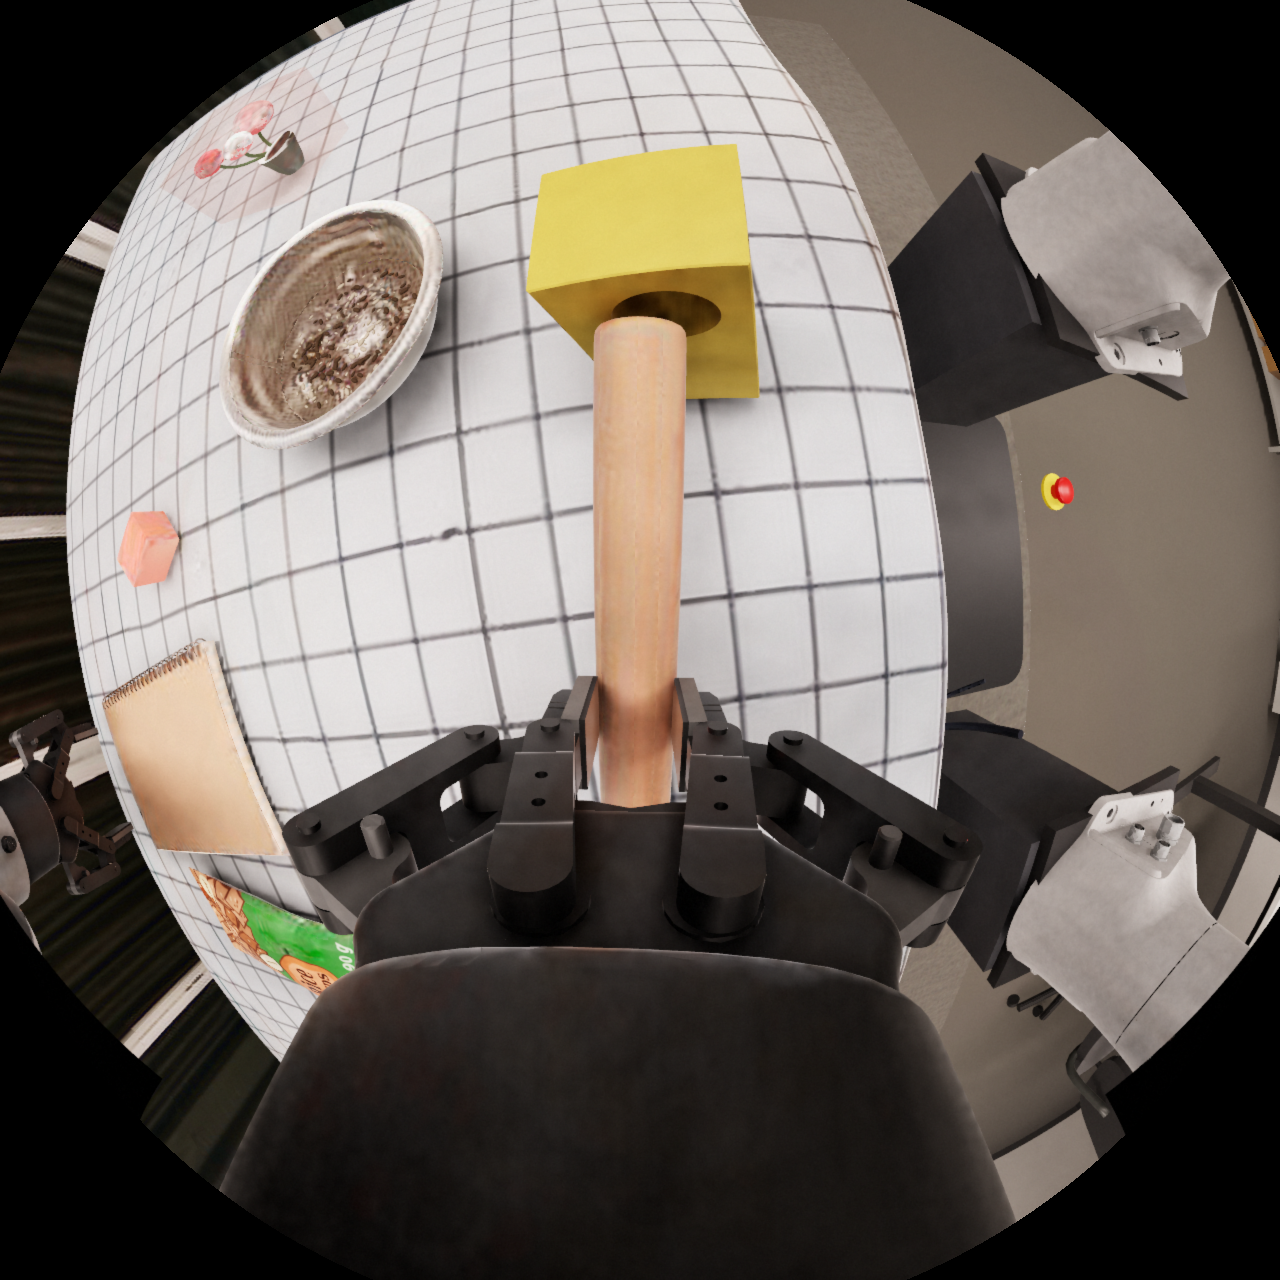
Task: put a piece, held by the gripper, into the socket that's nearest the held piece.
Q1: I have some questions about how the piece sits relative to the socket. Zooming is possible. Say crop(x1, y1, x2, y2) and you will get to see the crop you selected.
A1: crop(460, 280, 820, 640)
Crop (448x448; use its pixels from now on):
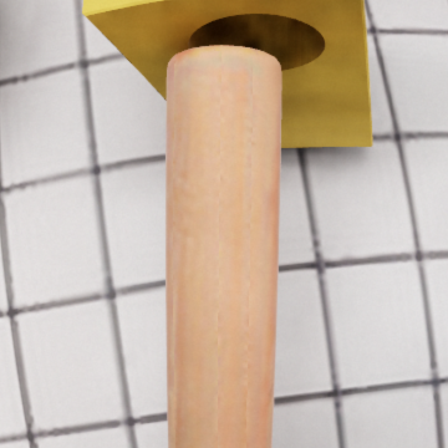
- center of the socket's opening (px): (256, 45)
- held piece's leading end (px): (223, 56)
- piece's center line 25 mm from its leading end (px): (222, 153)
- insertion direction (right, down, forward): [0.01, -0.99, -0.16]
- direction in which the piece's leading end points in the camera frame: [0.01, -0.93, -0.36]
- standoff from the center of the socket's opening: 3.7 mm
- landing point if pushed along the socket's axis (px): (223, 43)
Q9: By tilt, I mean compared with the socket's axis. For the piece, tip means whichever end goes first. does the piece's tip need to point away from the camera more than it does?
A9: yes
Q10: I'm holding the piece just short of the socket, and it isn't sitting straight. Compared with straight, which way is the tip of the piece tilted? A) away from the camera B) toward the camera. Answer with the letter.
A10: B
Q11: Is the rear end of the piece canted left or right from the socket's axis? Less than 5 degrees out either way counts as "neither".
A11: neither
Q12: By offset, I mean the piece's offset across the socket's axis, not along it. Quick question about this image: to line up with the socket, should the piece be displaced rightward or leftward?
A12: It should be displaced rightward.
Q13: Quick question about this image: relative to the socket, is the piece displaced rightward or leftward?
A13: It's displaced leftward.
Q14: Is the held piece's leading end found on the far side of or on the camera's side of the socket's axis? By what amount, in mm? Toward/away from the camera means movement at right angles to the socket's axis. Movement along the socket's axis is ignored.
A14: 0.7 mm to the camera's side
